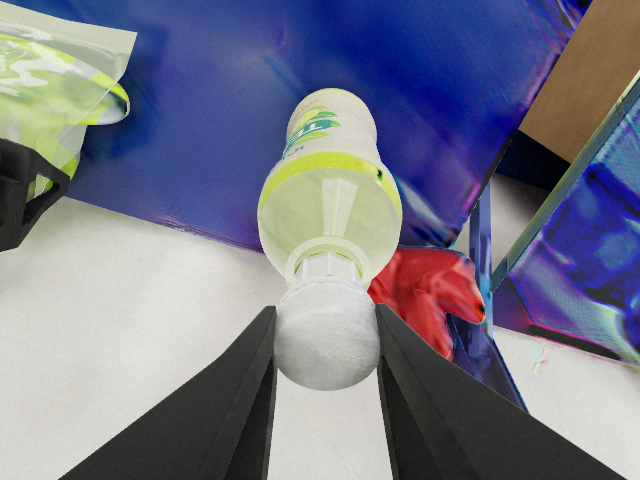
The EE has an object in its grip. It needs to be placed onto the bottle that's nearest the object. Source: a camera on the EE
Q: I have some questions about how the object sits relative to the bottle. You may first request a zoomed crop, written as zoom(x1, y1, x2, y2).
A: zoom(240, 220, 410, 390)
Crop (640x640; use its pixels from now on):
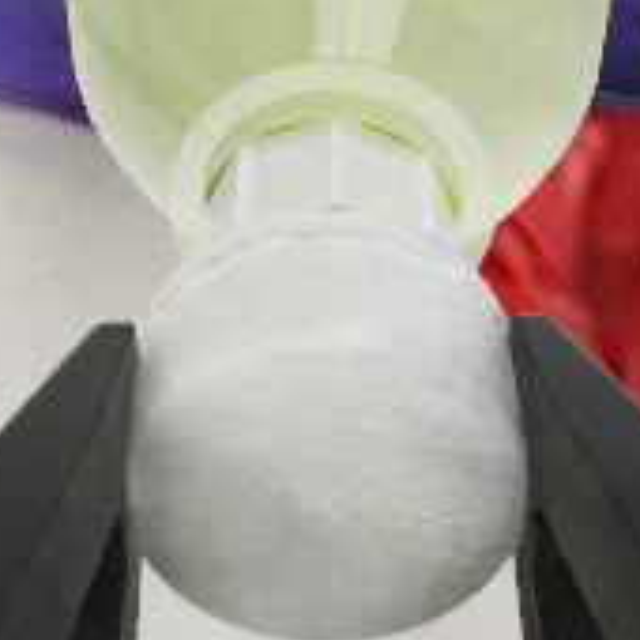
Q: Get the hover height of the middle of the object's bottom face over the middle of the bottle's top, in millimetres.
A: 10 mm
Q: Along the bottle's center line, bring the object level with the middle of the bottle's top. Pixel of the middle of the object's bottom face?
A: [325, 290]
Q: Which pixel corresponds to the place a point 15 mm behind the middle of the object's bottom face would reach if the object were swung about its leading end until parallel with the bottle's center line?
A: [324, 506]
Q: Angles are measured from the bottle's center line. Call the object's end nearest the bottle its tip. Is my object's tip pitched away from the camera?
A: Yes.
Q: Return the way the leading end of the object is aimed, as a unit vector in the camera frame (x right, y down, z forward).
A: [0.01, -0.46, 0.89]
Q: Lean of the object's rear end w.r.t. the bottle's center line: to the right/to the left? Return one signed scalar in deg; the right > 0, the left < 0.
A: 1
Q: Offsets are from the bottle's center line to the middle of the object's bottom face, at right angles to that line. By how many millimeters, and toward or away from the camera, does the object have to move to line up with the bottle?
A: 2 mm away from the camera.
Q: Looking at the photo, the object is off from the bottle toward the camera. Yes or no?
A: Yes
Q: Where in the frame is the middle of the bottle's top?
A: [331, 303]
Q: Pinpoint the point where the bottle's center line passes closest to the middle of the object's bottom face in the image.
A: [331, 380]
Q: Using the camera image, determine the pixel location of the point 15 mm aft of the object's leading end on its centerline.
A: [326, 496]
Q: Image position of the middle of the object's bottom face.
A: [325, 366]
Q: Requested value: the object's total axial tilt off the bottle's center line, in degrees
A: 4°
